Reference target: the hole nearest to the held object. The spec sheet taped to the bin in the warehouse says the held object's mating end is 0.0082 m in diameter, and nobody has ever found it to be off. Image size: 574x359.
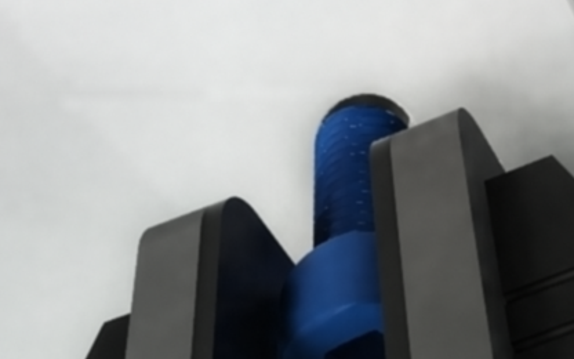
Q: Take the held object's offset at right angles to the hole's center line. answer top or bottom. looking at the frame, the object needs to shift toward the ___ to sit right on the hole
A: bottom

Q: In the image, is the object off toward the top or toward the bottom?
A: Top

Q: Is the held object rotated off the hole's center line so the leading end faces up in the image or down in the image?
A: up

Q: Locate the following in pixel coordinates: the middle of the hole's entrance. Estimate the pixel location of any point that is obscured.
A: x=367, y=142

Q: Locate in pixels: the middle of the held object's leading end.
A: x=363, y=143

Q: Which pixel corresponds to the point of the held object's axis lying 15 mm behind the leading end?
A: x=367, y=255

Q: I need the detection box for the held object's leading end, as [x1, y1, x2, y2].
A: [314, 101, 412, 183]

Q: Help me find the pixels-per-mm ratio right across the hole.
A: 11.0

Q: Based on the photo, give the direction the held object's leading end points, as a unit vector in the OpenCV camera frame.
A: [-0.06, -0.51, 0.86]

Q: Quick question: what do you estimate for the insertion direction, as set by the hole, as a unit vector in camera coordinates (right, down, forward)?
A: [-0.05, -0.17, 0.98]

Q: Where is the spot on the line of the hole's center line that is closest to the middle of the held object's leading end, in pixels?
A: x=368, y=178

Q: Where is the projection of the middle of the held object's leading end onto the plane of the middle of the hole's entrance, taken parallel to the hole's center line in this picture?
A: x=362, y=109

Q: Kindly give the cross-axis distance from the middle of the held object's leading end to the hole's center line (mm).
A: 3.1
